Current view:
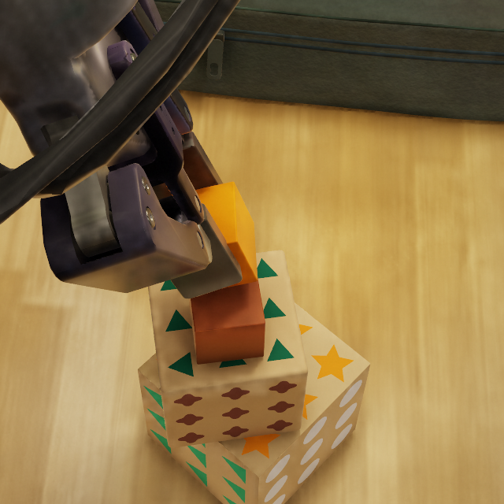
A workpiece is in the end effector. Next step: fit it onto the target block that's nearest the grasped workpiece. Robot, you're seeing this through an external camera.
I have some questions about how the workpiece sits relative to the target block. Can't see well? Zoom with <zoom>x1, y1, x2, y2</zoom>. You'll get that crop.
<zoom>80, 150, 290, 360</zoom>
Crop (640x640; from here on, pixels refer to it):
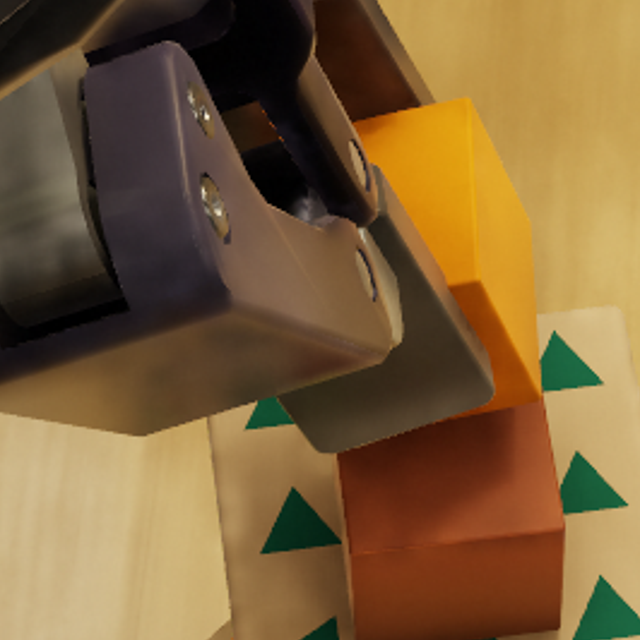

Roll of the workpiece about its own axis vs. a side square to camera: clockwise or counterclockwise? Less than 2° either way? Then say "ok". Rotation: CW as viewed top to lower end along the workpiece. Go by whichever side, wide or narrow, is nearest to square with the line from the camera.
Clockwise

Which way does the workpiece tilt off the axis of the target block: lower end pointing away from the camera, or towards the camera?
Towards

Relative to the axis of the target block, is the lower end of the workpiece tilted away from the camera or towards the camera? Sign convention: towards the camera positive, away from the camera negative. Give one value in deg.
2.2

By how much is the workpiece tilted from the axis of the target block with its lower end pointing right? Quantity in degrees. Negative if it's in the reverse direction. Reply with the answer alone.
16.7

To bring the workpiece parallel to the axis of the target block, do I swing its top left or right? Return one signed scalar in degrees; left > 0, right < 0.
-16.7

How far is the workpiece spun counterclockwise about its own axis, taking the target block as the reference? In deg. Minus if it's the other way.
-4.8

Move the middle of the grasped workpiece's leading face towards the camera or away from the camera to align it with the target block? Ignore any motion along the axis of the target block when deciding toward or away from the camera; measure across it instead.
Towards

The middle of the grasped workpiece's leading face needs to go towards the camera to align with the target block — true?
Yes

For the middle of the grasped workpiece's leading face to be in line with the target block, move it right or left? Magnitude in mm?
1.3 mm right

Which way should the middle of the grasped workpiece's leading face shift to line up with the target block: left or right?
Right
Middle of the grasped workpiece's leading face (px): (431, 332)
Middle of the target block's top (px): (443, 445)
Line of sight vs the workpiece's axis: 37.5°
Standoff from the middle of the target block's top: 4.9 mm
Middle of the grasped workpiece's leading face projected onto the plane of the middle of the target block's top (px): (431, 354)
